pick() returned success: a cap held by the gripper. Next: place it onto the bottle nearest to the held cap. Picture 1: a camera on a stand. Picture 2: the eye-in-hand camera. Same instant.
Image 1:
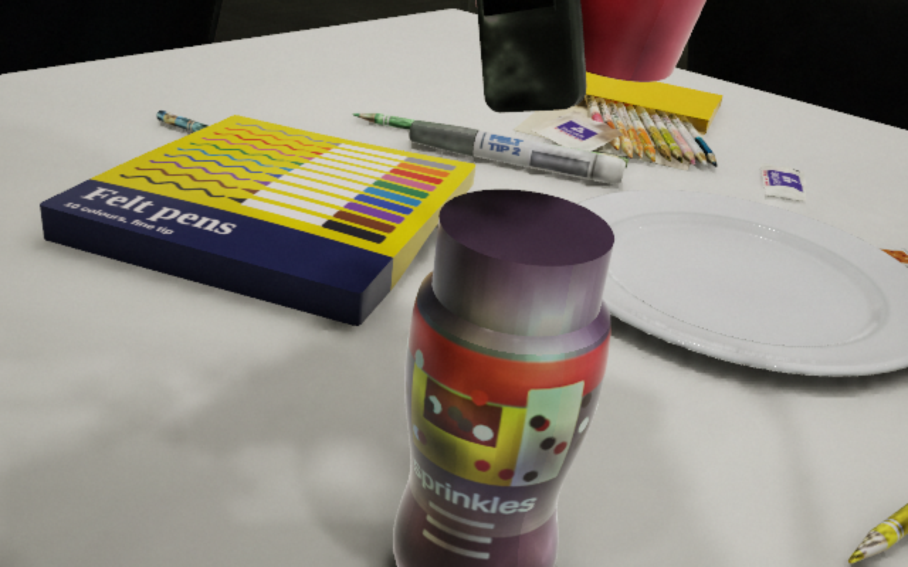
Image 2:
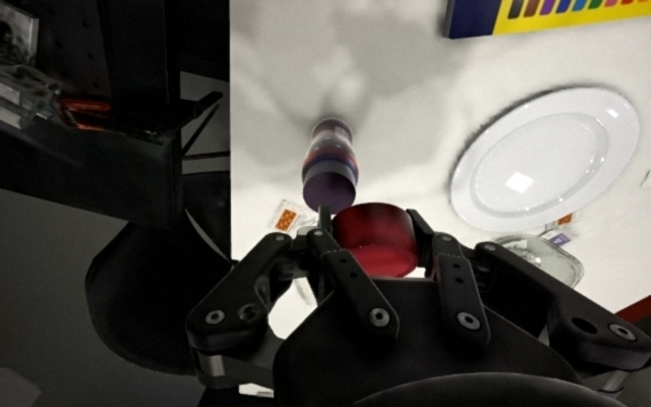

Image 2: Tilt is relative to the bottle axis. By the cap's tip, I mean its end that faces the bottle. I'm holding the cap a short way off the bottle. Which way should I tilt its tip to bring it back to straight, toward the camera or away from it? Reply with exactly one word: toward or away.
away
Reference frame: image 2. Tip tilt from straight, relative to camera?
12° toward the camera.
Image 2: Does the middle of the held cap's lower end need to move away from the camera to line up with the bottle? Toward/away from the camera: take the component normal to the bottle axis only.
Yes
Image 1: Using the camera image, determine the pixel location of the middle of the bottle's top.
(527, 223)
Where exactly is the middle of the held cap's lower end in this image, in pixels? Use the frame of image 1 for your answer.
(574, 33)
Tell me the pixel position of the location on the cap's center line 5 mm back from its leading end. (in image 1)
(581, 13)
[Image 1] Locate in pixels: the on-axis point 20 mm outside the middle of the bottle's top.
(540, 143)
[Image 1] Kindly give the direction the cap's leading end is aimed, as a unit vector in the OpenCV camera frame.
[-0.29, 0.79, 0.54]
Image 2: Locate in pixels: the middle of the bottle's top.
(329, 195)
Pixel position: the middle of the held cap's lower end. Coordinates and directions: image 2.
(369, 227)
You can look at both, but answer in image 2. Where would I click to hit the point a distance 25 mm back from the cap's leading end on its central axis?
(372, 263)
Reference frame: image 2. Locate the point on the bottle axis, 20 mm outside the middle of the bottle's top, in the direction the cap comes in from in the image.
(328, 211)
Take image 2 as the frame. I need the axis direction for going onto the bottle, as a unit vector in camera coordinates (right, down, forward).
[0.03, -0.62, 0.79]
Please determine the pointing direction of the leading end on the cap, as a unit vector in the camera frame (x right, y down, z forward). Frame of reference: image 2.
[0.05, -0.77, 0.64]
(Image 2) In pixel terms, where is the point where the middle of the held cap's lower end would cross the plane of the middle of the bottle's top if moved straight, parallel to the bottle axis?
(363, 191)
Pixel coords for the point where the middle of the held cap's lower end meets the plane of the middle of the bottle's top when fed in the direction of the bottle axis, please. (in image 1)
(548, 185)
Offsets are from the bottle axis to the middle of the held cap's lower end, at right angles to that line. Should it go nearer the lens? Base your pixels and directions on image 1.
Yes
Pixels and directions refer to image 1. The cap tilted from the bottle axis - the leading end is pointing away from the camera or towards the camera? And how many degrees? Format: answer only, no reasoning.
Away, 4°
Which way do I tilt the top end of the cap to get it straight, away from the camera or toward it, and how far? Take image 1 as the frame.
Away from the camera, 4 degrees
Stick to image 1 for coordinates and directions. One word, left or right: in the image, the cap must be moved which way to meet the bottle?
left
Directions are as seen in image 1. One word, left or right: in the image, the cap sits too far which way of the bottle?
right
